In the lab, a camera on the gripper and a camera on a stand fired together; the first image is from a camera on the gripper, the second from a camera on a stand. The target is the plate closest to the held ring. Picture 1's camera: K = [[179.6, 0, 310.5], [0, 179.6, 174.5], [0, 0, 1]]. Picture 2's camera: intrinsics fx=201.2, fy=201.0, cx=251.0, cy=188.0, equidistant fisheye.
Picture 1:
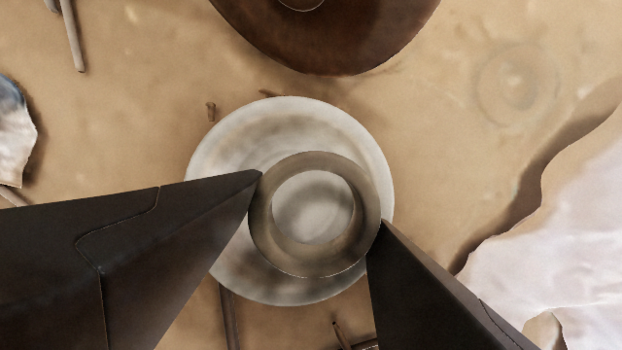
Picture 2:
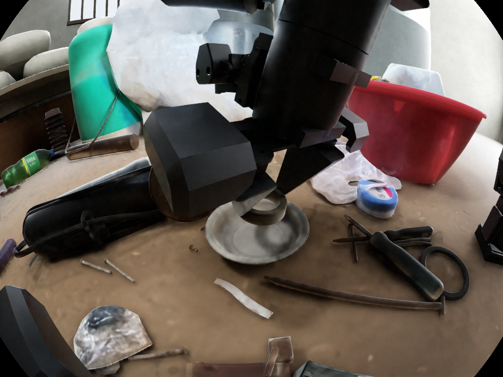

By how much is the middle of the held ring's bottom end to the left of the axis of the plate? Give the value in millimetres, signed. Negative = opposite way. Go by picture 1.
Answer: -9.6
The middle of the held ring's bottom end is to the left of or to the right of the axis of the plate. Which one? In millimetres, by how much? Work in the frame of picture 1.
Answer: Right, 9.6 mm
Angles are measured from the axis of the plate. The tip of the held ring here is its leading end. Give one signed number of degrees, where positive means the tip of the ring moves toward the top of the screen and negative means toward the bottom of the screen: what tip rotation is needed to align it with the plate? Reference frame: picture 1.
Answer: -7.4
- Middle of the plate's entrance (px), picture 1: (292, 203)
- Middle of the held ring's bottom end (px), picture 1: (313, 206)
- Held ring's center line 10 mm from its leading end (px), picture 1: (315, 215)
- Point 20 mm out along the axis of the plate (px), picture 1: (290, 213)
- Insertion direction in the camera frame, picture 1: [-0.07, -0.03, 1.00]
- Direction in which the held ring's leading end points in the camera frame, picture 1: [-0.06, -0.16, 0.98]
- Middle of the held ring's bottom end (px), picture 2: (260, 209)
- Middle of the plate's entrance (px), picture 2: (256, 222)
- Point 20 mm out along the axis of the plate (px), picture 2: (256, 206)
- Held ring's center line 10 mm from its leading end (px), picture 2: (261, 201)
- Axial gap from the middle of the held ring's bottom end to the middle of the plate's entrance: 10.3 mm
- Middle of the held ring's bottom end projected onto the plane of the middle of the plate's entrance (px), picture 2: (261, 217)
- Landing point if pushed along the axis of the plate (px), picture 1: (311, 202)
